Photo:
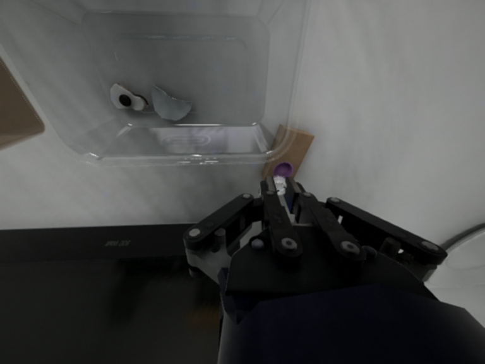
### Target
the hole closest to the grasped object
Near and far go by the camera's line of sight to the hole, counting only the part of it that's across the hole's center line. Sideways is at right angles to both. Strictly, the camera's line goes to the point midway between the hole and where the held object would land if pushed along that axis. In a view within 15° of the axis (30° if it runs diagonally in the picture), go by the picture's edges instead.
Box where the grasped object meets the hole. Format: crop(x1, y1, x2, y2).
crop(240, 130, 340, 230)
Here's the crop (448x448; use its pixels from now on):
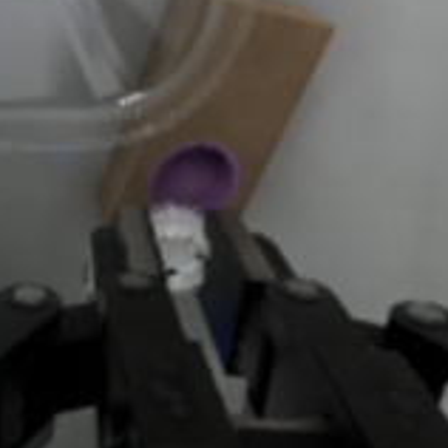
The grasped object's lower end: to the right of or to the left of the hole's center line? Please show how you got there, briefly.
Leading end at (173, 234), hole at (192, 183)
Gap along the axis ≈ 15.6 mm
Pushed straight in, it lands at (157, 201)
Its miss has a component of 39.6 px left
Scale that way ≈ 4.0 px/mm
Offset = 39.6 / 4.0 = 9.9 mm
Final answer: left
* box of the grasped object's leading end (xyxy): [132, 200, 214, 265]
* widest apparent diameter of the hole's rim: 86 px
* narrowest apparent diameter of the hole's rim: 69 px
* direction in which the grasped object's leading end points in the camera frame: [0.14, -0.58, 0.80]
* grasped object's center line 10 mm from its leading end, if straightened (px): (184, 257)
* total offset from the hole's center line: 9.9 mm
